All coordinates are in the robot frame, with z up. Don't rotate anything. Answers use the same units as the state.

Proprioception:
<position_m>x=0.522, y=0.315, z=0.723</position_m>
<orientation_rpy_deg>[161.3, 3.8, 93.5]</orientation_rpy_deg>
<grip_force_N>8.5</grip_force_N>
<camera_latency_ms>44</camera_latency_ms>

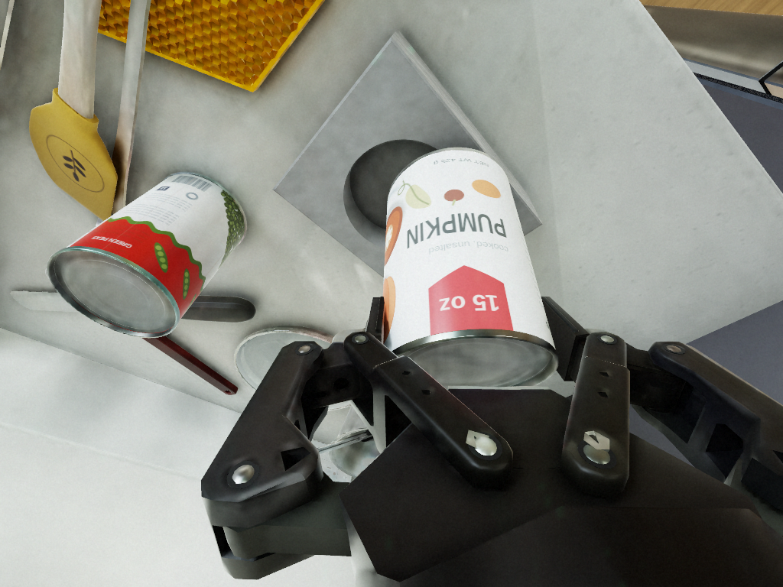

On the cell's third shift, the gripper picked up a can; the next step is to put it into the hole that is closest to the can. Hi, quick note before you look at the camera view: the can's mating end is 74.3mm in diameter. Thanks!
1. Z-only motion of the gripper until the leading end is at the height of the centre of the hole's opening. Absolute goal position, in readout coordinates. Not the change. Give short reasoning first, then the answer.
Now at x=0.522, y=0.315, z=0.723
Move by x=0.000, y=0.000, z=-0.011
x: 0.522 + 0.000 = 0.522
y: 0.315 + 0.000 = 0.315
z: 0.723 - 0.011 = 0.712
So: x=0.522, y=0.315, z=0.712
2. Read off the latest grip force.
8.5 N
